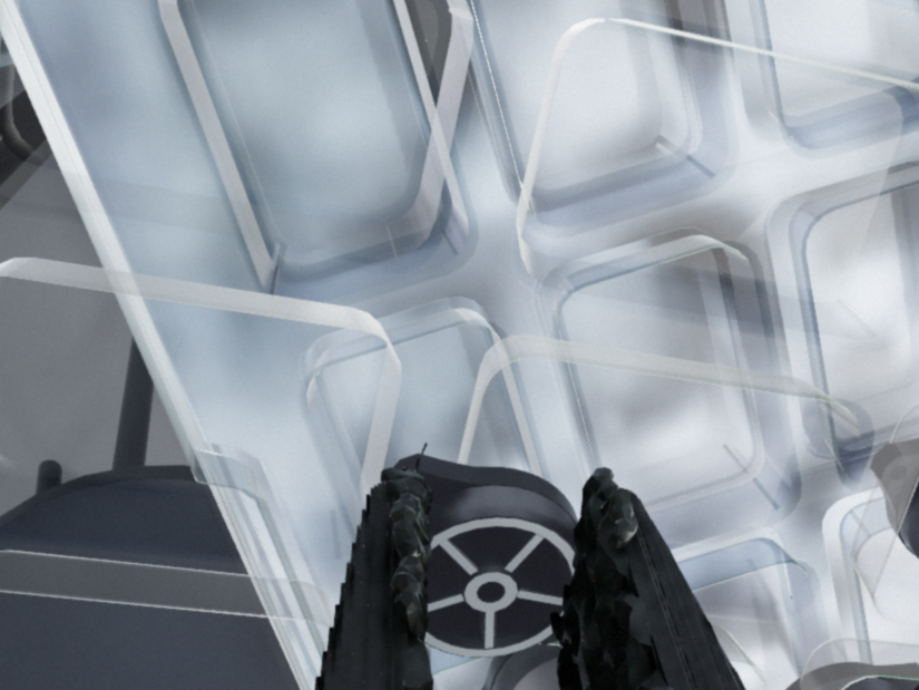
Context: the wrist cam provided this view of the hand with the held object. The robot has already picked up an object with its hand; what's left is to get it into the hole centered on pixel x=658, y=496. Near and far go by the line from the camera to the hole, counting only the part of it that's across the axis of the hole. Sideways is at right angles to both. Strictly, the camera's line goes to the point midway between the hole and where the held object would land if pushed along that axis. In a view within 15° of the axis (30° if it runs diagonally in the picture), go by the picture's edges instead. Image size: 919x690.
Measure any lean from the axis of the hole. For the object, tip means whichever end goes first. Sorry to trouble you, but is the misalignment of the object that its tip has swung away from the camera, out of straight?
No
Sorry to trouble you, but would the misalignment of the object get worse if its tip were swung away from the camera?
No
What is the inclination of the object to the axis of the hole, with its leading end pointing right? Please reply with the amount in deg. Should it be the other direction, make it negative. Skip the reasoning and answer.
+5
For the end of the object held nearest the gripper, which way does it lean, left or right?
left
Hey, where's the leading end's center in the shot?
[483, 544]
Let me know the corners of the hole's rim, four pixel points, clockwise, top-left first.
[492, 351], [879, 409], [801, 620], [437, 582]
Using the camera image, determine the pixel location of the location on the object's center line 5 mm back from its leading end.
[489, 579]
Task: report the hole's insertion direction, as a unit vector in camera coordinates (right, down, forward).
[-0.15, -0.37, 0.92]
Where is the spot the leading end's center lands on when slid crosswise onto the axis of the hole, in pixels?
[675, 525]
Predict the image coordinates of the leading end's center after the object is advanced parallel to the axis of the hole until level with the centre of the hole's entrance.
[475, 513]
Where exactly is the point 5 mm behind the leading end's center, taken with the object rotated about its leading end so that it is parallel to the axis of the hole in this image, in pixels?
[491, 573]
